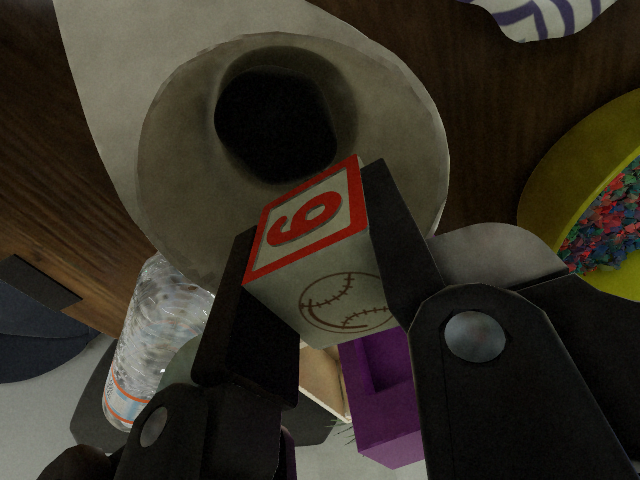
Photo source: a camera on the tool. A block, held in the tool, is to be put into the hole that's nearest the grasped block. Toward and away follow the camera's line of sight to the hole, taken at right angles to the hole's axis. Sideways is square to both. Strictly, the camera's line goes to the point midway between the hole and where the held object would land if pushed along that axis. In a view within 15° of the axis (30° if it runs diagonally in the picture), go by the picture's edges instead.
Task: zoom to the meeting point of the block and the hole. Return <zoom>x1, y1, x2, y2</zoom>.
<zoom>220, 140, 560, 480</zoom>
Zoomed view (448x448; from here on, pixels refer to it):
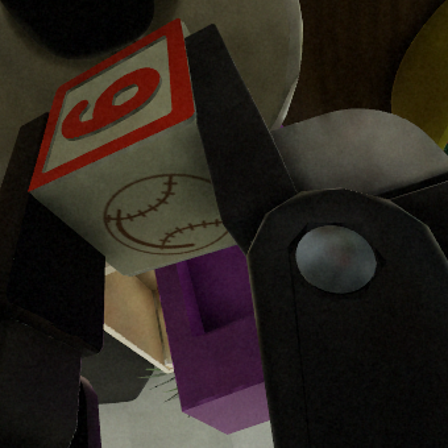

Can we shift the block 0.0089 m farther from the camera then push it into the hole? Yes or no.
No. Twist the block 9.5 deg counterclockwise, as seen from its back end. Then make that move, and slide it straight in.

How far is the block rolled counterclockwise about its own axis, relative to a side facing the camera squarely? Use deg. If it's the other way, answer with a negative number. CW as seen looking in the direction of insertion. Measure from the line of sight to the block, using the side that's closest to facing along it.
-25.3

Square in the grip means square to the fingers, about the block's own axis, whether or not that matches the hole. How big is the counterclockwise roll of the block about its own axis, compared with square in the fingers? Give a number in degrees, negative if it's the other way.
-2.1

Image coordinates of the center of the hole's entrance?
(231, 254)

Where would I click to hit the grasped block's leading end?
(186, 195)

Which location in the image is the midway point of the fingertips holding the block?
(135, 113)

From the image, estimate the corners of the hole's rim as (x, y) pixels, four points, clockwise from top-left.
(166, 232), (262, 184), (322, 285), (193, 338)

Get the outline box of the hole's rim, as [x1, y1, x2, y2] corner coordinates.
[166, 184, 322, 338]

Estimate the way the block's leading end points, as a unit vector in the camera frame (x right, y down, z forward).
[0.54, 0.64, 0.54]

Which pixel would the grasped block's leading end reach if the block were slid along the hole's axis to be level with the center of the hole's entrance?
(251, 276)
